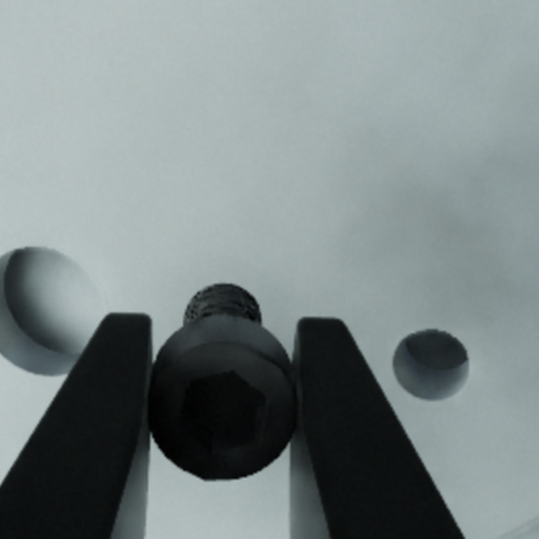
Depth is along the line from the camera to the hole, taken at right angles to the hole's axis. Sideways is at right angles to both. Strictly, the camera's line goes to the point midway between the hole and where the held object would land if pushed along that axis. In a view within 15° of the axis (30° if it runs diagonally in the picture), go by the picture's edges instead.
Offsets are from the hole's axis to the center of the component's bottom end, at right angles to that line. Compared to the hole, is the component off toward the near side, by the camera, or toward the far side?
Toward the near side, 0.9 mm.

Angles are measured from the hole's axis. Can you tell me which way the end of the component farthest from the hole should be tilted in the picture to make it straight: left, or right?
Left

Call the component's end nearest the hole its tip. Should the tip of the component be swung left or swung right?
It should be swung right.

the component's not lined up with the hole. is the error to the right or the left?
to the left

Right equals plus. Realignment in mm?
23.1 mm

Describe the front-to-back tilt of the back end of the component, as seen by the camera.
Leaning toward the camera

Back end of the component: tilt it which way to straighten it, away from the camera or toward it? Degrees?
Away from the camera, 10°

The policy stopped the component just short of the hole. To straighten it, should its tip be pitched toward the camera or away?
Its tip should be pitched toward the camera.
